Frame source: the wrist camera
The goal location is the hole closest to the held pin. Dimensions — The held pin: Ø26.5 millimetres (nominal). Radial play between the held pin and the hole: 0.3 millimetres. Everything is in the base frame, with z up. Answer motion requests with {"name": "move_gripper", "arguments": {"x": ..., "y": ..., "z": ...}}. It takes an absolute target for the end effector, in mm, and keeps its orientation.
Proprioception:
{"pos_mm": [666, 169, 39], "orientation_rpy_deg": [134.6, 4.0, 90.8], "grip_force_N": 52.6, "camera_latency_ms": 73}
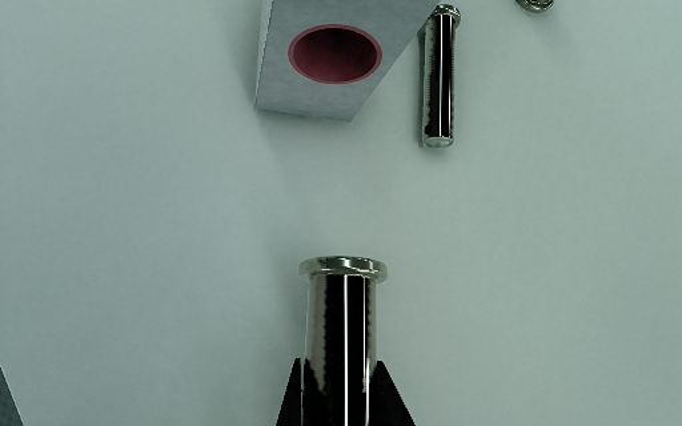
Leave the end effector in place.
{"name": "move_gripper", "arguments": {"x": 666, "y": 169, "z": 39}}
